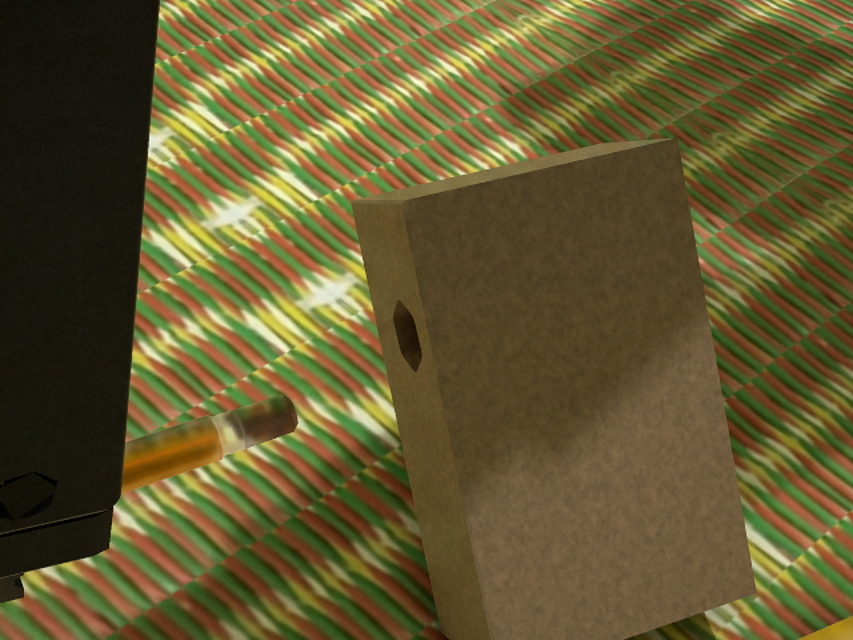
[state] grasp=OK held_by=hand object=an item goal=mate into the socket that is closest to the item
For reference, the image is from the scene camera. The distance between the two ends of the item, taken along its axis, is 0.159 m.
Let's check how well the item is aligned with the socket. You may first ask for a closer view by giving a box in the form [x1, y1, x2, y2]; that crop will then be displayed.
[160, 260, 540, 640]
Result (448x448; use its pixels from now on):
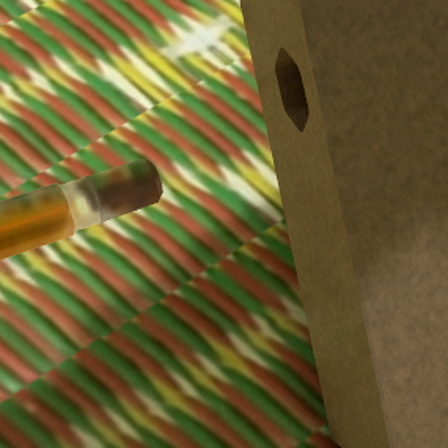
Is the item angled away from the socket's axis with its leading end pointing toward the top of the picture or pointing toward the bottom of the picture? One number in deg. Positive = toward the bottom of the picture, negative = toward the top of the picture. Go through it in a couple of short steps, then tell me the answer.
Leading end at (156, 178)
10 mm back along its center line: (91, 200)
If it were straight, that would be at (90, 196)
The difference has a component of 3.9 px toward the bottom of the picture
At about 6.95 px/mm, that's 3.9 / 6.95 = 0.6 mm
Its back end leans asin(0.6 / 10) = 3° that way, so its leading end points toward the top of the picture
Final answer: -3
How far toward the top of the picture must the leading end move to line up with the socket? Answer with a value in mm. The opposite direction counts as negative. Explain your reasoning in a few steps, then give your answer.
Leading end at (156, 178), socket at (291, 89)
Gap along the axis ≈ 23.3 mm
Pushed straight in, it lands at (303, 138)
Its miss has a component of 50.4 px toward the bottom of the picture
Scale that way ≈ 6.67 px/mm
Offset = 50.4 / 6.67 = 7.6 mm
Final answer: 7.6
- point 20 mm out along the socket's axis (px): (165, 122)
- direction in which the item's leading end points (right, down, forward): [0.90, -0.29, 0.33]
